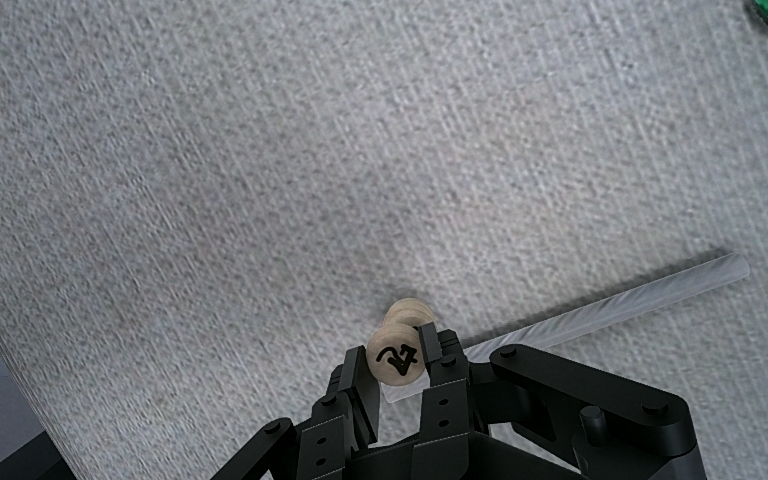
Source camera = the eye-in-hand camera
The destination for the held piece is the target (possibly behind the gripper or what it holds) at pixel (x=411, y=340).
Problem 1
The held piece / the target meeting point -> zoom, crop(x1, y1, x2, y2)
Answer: crop(340, 240, 480, 380)
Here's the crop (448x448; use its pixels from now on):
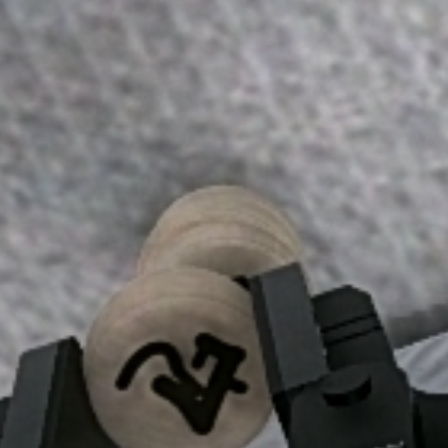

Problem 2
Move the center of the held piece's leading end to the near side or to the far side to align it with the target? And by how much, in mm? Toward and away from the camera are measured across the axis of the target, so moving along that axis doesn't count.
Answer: Far side, 2.7 mm

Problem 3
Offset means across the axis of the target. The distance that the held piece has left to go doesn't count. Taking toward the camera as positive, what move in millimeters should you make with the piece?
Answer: -2.7 mm

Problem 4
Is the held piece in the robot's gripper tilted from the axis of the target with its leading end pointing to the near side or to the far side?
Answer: Near side

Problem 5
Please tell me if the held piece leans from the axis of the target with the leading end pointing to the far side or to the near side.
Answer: Near side

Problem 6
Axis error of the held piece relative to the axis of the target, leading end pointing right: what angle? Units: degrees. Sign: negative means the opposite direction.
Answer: -3

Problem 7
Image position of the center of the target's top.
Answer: x=228, y=323

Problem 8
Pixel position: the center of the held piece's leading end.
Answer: x=180, y=345

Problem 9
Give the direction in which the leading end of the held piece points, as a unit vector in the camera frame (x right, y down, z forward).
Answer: [-0.01, -0.26, 0.97]

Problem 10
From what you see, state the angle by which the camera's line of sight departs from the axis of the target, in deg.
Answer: 20°

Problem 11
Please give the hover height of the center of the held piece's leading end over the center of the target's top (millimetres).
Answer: 16.3 mm

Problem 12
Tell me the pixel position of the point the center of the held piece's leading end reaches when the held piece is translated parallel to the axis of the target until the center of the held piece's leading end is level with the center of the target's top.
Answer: x=182, y=304
